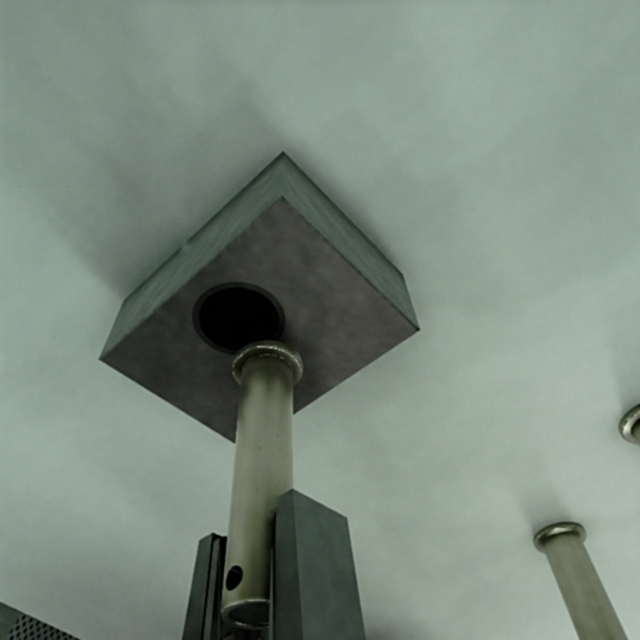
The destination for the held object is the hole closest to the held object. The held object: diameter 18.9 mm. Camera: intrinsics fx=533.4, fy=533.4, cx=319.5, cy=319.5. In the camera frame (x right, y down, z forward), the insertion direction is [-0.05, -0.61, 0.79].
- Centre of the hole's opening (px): (239, 320)
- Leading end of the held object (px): (267, 364)
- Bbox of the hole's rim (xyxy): [198, 287, 278, 350]
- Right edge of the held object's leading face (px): (302, 366)
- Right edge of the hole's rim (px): (278, 323)
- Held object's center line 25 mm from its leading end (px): (264, 440)
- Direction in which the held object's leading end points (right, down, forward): [-0.05, -0.65, 0.76]
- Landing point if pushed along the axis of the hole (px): (268, 344)
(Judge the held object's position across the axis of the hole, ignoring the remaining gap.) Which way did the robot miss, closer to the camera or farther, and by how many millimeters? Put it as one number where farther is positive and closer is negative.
+7.8 mm
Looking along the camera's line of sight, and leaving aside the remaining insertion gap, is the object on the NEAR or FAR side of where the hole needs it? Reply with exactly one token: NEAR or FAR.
FAR
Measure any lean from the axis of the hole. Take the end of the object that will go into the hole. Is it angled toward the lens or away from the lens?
Toward the lens
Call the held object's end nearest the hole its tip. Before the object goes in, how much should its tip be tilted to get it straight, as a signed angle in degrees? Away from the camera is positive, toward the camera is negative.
+3°
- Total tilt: 3°
